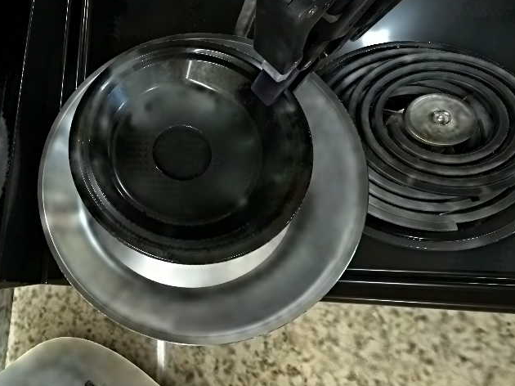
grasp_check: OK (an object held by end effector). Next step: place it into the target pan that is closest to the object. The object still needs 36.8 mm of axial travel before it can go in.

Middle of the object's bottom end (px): (181, 154)
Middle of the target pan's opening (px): (182, 168)
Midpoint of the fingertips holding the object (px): (272, 89)
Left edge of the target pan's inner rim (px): (45, 200)
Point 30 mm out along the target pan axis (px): (180, 159)
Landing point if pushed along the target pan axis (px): (184, 165)
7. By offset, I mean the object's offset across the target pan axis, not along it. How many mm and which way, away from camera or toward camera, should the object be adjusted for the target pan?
2.1 mm toward the camera.
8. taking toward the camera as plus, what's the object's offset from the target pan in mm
-2.1 mm
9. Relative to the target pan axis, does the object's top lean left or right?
Right
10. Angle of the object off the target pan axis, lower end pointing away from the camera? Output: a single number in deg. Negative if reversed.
2
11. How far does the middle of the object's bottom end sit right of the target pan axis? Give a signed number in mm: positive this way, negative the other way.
1.9
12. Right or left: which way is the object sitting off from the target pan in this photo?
right
